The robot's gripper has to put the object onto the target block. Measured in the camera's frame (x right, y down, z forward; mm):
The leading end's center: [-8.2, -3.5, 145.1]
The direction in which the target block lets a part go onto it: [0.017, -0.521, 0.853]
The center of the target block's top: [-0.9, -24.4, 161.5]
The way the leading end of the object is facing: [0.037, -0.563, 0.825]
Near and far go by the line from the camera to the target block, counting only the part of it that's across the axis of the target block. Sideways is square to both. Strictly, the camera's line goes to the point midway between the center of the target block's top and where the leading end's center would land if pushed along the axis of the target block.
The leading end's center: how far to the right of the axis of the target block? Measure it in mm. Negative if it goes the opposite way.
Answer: -6
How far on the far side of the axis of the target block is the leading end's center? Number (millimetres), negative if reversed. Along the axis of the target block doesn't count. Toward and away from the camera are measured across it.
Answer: +10
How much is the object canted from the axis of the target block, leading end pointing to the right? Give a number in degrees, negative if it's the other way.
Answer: +1
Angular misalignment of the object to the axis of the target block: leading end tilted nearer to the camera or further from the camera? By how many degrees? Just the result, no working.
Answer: nearer, 3°
